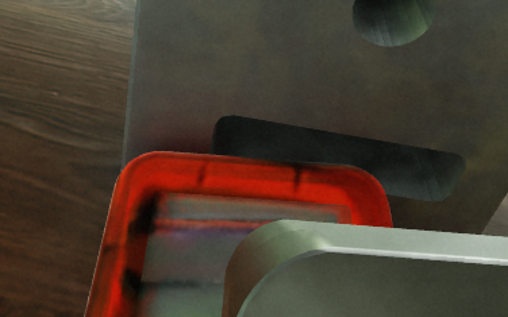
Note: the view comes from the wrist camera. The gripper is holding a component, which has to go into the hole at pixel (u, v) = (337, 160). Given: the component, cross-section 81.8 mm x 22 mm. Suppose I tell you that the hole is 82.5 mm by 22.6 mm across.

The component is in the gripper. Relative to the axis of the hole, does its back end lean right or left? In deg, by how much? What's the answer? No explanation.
0°
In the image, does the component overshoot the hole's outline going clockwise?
No.
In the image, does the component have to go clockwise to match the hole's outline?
Yes.
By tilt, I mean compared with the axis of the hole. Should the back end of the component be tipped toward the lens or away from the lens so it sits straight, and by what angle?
Toward the lens, 9°
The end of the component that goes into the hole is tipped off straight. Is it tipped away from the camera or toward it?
toward
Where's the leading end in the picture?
(252, 172)
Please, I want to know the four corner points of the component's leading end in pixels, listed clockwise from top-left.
(145, 145), (363, 161), (350, 196), (147, 182)
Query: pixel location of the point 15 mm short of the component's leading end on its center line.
(251, 213)
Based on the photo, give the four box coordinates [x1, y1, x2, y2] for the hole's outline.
[206, 112, 472, 204]
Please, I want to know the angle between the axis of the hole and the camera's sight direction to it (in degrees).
44°
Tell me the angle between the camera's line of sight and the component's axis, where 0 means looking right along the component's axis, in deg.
53°
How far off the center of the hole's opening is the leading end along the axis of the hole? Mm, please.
5.0 mm
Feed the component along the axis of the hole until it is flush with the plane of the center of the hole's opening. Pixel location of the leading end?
(252, 161)
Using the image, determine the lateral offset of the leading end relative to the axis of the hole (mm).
27.4 mm
